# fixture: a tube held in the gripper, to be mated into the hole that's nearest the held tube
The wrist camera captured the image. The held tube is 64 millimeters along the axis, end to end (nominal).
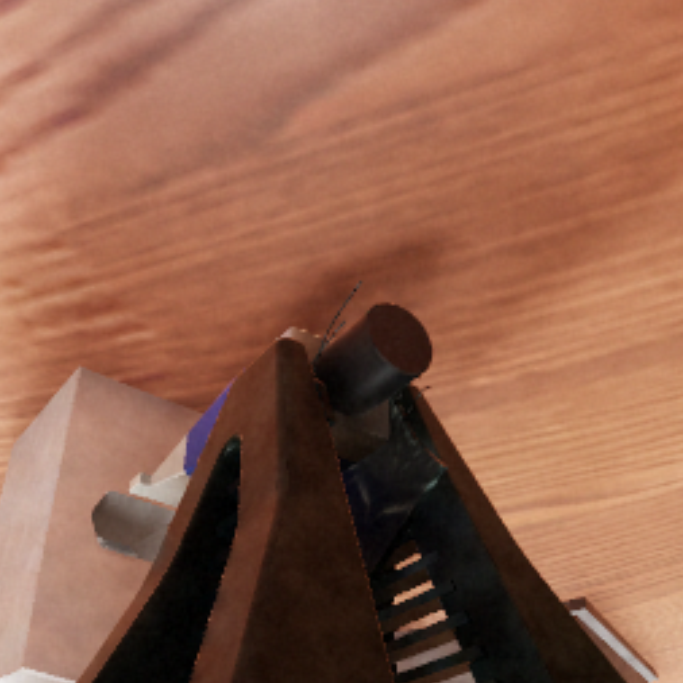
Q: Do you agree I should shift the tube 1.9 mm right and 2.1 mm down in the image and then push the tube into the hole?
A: Not yet. That move goes the wrong way. Shift the tube 1.9 mm right and 2.1 mm up in the image. Then push it straight in.
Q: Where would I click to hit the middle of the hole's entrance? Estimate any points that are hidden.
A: [143, 530]
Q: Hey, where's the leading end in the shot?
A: [184, 504]
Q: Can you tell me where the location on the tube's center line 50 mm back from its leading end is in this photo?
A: [340, 385]
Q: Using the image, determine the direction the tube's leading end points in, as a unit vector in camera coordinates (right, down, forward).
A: [-0.56, 0.61, 0.56]
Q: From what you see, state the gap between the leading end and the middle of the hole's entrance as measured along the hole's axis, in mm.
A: 22.6 mm
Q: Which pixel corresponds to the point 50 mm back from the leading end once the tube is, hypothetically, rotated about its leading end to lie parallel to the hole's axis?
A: [345, 391]
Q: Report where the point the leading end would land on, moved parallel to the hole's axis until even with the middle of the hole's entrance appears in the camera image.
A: [134, 537]
